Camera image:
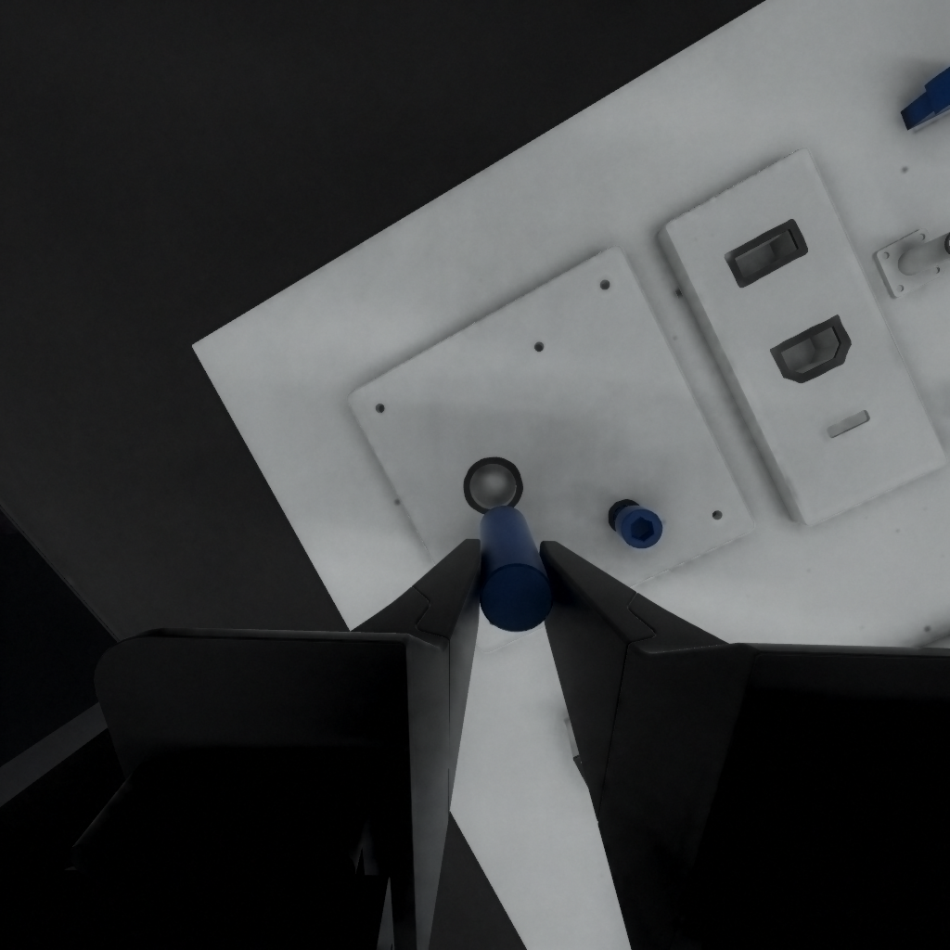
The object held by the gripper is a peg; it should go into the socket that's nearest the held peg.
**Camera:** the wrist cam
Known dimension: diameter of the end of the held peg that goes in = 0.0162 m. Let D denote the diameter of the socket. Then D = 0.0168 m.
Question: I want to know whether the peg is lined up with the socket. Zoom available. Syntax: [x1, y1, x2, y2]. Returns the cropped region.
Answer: [390, 440, 580, 630]
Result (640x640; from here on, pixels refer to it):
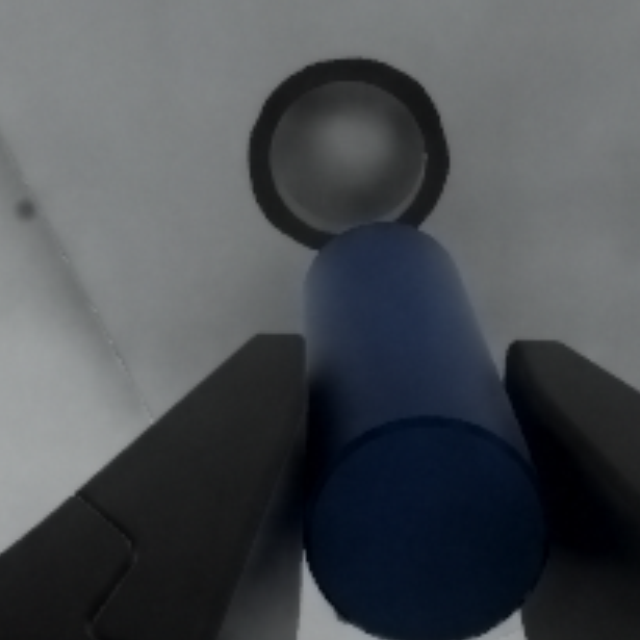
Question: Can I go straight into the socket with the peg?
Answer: No. Swing the peg's rear end 3° left and 5° up in the image, pivoting on its leading end. Shift the peg 4 mm left and 12 mm up in the image. Then push it straight in.
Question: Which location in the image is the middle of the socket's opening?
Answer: (347, 159)
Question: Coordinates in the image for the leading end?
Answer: (382, 298)
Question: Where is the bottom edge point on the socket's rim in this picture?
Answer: (347, 237)
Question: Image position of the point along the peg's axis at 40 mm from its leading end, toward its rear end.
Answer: (415, 468)
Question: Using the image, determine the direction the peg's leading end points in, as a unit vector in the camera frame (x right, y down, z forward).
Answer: [0.01, -0.18, 0.98]
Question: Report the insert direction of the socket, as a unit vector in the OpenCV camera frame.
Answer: [0.07, -0.10, 0.99]
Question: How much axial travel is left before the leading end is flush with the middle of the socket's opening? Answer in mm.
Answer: Hard to tell from nearly end-on: about 8 to 24 mm. A look from the side would settle it.
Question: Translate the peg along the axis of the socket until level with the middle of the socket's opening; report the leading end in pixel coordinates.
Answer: (382, 270)
